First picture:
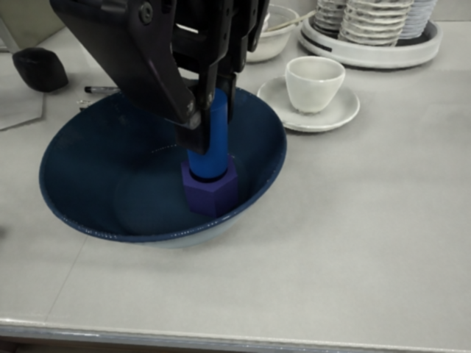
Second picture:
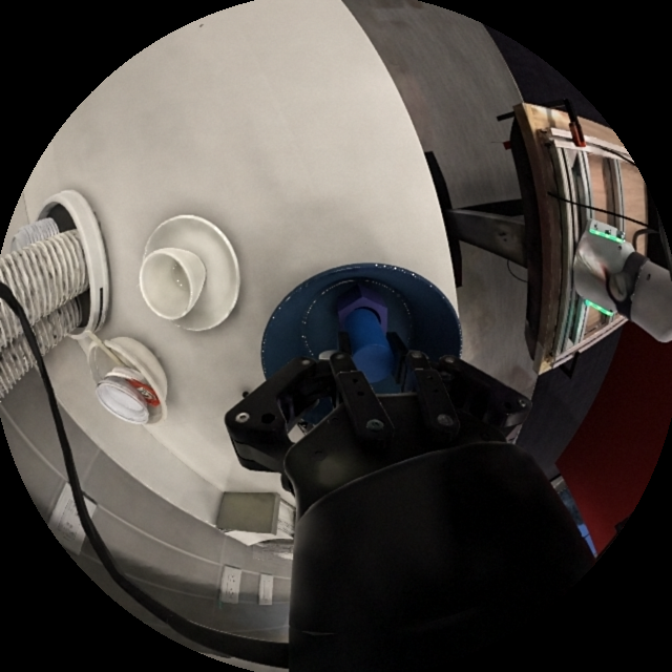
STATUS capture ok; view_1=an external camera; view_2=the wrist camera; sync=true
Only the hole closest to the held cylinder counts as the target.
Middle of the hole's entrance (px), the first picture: [208, 168]
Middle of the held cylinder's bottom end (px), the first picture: [209, 164]
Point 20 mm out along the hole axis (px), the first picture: [205, 149]
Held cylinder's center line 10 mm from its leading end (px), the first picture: [208, 155]
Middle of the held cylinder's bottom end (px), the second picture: [360, 324]
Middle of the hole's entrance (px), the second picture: [363, 323]
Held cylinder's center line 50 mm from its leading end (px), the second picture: [369, 356]
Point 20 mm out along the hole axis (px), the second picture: [366, 334]
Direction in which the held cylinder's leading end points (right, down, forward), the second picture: [-0.03, -0.47, 0.88]
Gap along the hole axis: 2.4 mm
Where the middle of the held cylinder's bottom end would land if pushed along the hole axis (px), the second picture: [360, 323]
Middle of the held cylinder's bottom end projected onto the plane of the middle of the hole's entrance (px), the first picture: [209, 166]
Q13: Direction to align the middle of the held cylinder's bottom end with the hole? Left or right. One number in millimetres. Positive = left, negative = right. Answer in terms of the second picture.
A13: -2.5
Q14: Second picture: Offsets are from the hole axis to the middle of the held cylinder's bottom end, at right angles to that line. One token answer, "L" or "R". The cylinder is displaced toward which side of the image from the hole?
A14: L
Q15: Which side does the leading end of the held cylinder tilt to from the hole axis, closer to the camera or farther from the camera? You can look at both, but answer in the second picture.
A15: Farther
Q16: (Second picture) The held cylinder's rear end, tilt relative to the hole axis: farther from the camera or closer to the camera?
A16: Closer
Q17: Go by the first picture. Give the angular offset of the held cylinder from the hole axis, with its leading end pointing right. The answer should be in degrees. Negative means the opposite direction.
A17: -2
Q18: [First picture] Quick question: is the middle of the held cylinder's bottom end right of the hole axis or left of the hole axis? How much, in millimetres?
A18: Right, 0.9 mm
